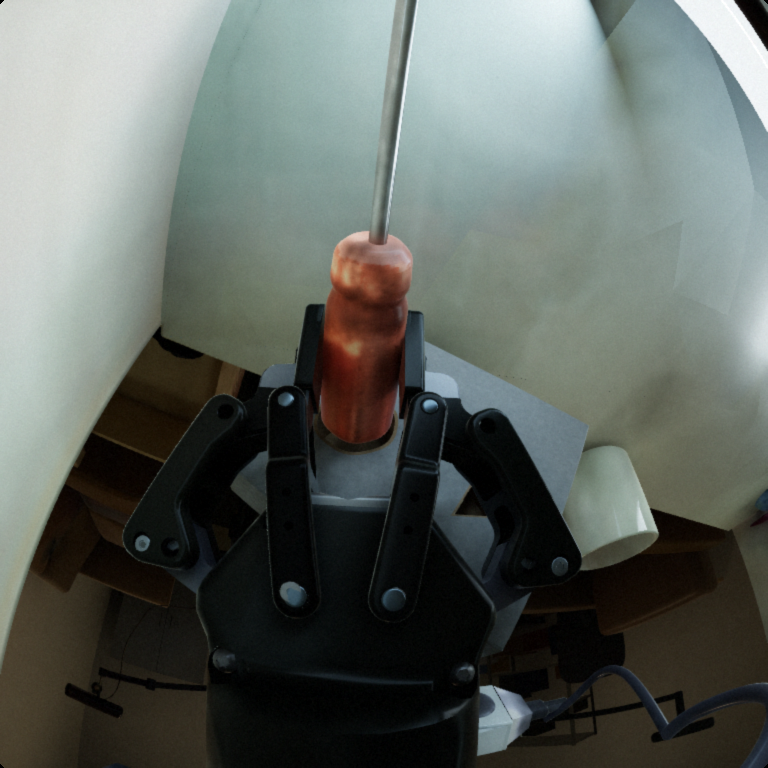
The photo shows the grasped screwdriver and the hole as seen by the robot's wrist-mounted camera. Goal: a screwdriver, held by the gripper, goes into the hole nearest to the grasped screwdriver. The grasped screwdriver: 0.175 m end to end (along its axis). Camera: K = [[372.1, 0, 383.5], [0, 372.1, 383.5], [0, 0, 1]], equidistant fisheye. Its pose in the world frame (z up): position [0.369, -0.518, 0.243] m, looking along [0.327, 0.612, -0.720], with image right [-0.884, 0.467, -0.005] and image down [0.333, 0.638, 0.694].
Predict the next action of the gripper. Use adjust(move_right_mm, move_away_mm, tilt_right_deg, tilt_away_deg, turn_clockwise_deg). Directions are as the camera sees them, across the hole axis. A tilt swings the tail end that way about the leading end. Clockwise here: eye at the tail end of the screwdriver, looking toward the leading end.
adjust(-0.2, -0.4, -1, 1, 0)
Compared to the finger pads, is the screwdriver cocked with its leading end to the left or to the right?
Left
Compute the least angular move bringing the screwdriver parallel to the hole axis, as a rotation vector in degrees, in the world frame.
[1, -1, 1]
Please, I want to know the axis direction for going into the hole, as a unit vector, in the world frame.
[0.55, 0.83, 0.00]
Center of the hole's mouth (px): [356, 420]
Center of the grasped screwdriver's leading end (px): [356, 419]
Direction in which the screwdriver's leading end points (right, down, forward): [-0.11, 0.70, 0.70]
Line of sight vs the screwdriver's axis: 39°
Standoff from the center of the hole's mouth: 0.6 mm
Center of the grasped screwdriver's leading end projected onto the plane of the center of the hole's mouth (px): [356, 419]
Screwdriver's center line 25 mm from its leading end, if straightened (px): [359, 380]
